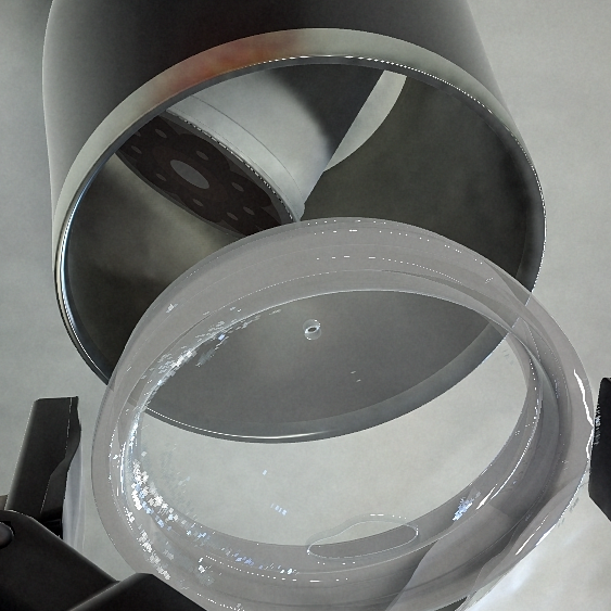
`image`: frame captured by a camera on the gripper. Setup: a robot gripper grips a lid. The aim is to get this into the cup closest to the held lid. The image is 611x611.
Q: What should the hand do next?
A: Tilt the lid's rear end 6° further from the camera, pivoting on its leading end. Move the lid 22.9 mm nearer to the camera. Then guide it straight in.
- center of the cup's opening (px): (298, 278)
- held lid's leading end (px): (325, 401)
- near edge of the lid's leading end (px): (285, 222)
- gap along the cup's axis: 5.8 mm
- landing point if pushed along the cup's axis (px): (320, 377)
